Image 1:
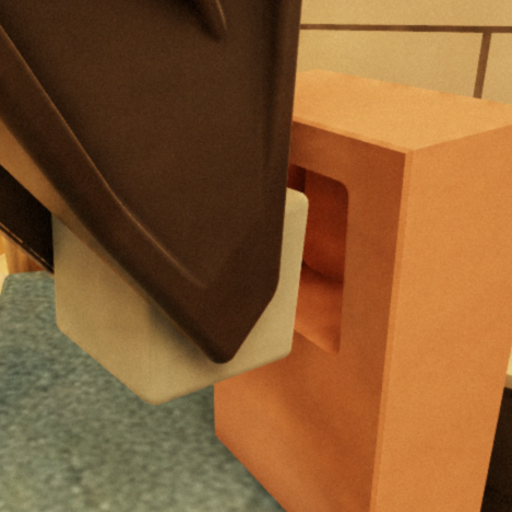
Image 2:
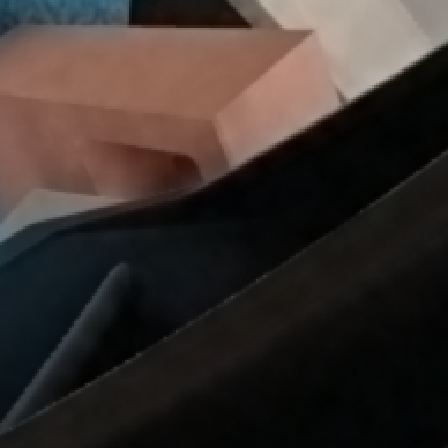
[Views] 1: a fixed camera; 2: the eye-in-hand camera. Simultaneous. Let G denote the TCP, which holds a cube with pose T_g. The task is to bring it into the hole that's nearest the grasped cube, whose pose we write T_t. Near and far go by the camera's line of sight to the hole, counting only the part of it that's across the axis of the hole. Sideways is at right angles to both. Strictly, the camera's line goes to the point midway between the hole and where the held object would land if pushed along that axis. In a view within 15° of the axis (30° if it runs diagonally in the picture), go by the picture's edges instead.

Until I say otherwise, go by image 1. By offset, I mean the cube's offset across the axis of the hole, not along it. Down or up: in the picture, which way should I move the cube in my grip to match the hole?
down
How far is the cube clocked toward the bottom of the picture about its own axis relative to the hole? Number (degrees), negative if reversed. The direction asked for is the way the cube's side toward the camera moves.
0
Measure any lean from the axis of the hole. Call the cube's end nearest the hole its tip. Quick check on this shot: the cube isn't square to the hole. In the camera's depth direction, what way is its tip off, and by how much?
Away from the camera, 10°
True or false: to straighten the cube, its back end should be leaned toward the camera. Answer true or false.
false
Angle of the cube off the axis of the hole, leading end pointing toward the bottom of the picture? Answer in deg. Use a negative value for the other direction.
1
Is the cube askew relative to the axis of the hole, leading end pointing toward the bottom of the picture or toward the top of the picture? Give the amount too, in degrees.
1° down
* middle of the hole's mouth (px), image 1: [279, 242]
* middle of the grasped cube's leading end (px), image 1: [239, 249]
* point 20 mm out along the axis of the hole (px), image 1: [156, 277]
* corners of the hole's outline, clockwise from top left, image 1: [227, 138], [350, 185], [338, 360], [228, 283]
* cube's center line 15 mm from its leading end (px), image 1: [152, 271]
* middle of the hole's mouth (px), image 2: [162, 224]
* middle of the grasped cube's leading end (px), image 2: [132, 255]
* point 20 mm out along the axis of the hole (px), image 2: [57, 312]
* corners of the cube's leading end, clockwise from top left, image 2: [32, 183], [154, 196], [234, 326], [113, 302]
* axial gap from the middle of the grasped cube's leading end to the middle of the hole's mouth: 7 mm
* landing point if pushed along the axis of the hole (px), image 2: [166, 226]
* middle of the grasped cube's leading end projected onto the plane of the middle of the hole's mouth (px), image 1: [279, 238]
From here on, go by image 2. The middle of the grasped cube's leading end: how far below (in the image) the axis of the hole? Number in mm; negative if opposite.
0
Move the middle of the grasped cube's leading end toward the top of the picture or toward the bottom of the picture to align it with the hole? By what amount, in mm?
0 mm
